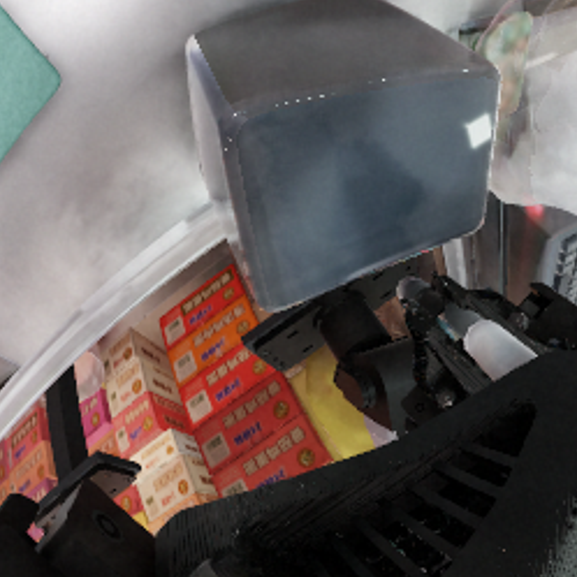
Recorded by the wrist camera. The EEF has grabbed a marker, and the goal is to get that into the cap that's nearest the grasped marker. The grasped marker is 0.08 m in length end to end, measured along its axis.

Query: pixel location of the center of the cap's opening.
[430, 304]
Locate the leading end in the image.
[455, 313]
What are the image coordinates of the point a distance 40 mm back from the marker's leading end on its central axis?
[507, 362]
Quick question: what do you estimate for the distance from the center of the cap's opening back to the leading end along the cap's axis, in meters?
0.007 m
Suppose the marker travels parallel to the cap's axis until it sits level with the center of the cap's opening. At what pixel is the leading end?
[448, 307]
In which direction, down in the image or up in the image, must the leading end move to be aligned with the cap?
up
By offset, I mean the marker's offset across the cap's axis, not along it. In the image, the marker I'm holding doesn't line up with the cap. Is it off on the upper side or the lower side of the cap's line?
lower
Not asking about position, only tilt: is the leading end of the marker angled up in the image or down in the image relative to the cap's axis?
up
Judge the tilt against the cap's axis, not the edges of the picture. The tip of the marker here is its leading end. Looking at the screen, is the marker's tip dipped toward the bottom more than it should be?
No
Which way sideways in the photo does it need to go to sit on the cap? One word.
left
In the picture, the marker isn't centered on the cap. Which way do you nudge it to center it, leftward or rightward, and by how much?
Leftward, 6 mm
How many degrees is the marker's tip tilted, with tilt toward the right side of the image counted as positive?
3°
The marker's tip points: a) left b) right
b
